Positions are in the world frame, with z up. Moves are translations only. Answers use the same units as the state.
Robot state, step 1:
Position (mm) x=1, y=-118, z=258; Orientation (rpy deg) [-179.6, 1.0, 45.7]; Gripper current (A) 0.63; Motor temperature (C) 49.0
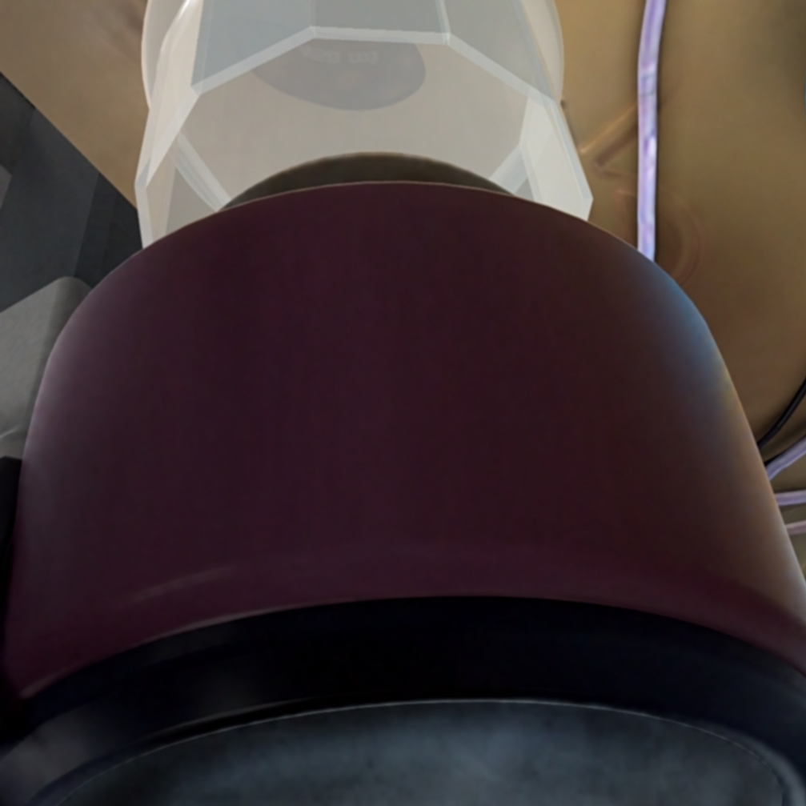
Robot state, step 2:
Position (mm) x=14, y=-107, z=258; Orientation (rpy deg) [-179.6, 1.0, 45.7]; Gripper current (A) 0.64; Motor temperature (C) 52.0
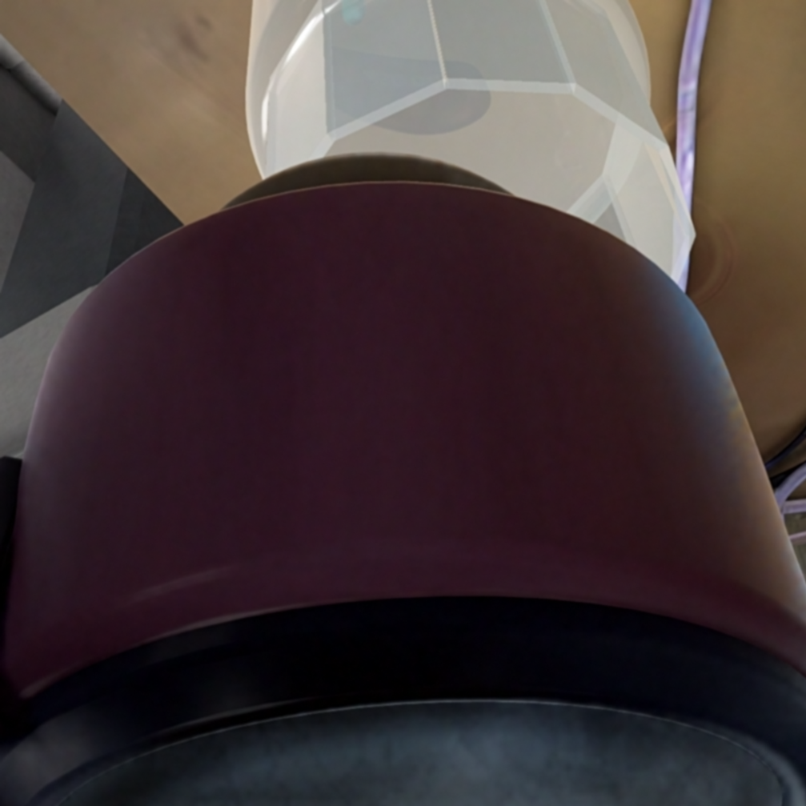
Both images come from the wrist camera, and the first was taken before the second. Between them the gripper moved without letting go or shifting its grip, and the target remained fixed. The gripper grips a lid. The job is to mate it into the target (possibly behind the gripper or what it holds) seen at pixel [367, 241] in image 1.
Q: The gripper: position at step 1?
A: x=1, y=-118, z=258
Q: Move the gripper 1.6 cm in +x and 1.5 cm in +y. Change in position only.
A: x=16, y=15, z=0
